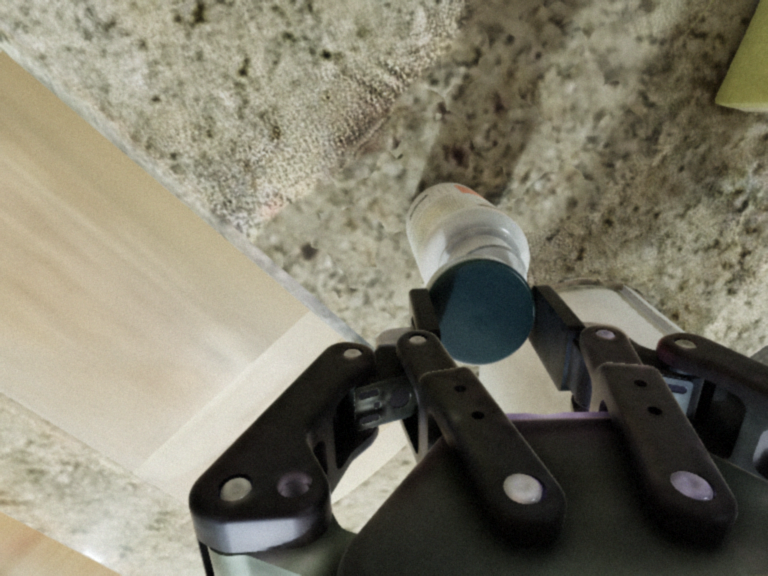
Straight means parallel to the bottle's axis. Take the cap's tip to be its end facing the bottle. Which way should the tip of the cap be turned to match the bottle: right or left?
Left
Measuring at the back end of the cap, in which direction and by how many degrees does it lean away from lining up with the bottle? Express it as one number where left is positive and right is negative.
+5°
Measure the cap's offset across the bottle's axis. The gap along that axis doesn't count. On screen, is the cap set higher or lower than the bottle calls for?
lower
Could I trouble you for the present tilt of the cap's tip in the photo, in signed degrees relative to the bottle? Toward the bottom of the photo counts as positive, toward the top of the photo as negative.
+9°
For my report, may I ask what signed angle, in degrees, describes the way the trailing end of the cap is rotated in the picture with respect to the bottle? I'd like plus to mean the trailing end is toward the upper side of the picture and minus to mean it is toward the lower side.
+9°
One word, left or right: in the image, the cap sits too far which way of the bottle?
left
